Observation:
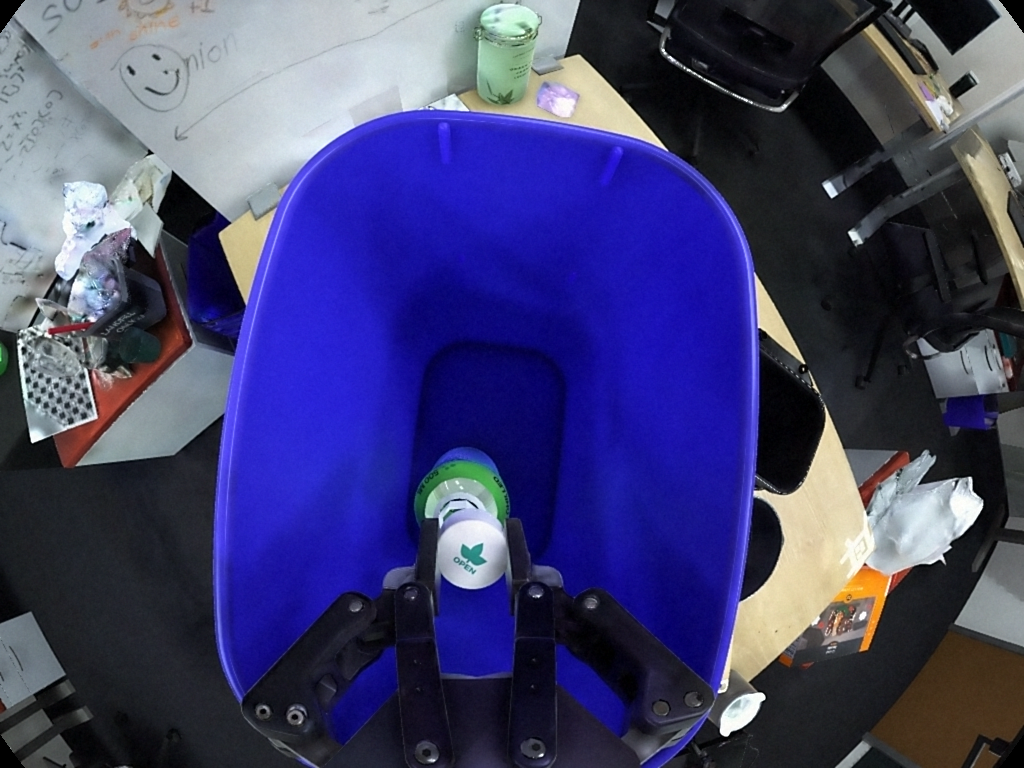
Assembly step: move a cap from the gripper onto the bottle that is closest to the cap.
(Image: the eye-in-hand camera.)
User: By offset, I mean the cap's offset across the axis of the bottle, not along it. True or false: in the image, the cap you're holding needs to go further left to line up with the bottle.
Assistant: True

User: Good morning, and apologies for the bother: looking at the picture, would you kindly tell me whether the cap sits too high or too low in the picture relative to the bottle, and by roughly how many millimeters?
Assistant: Too high, by 5.4 mm
